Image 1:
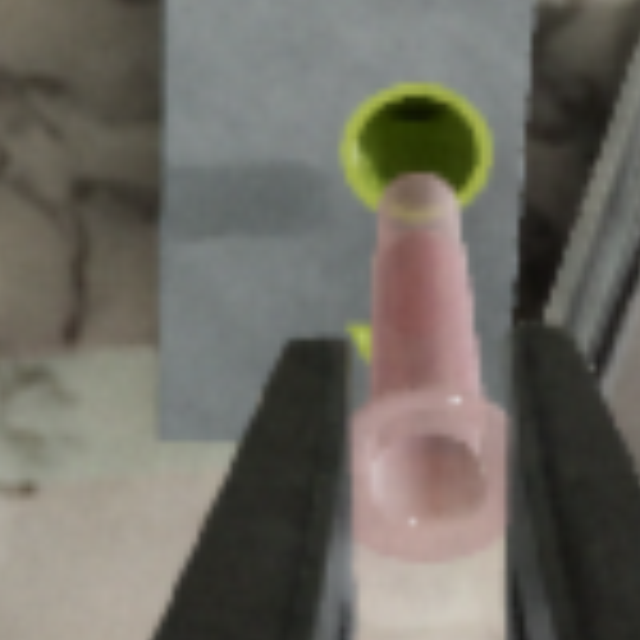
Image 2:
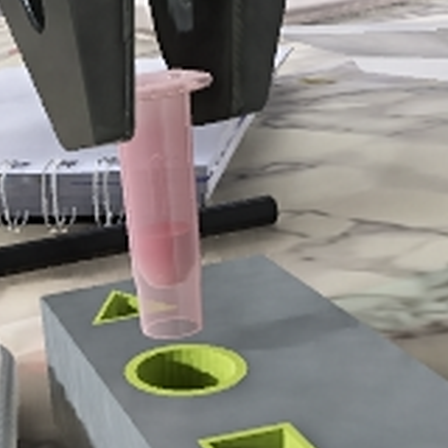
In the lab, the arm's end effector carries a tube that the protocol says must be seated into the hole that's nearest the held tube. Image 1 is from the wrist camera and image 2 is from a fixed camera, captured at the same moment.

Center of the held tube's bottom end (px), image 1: (417, 207)
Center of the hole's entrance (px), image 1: (416, 153)
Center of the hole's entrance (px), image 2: (184, 368)
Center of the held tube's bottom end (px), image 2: (172, 327)
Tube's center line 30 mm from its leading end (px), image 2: (150, 101)
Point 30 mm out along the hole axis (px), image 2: (171, 145)
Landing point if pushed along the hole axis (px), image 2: (174, 359)
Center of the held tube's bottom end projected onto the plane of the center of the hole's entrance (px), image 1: (416, 182)
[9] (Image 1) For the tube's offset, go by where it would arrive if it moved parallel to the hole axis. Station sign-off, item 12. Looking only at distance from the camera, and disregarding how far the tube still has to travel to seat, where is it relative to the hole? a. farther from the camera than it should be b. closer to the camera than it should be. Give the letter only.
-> a
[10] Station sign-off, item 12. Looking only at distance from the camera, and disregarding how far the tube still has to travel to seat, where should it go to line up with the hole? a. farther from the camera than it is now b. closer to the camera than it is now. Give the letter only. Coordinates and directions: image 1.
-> b
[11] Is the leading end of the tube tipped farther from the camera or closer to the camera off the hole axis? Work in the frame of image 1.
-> Closer
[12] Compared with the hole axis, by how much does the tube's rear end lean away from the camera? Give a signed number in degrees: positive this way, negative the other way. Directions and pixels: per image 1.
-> +4
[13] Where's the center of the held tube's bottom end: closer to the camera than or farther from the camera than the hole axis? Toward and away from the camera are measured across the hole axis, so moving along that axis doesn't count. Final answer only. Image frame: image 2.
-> Farther
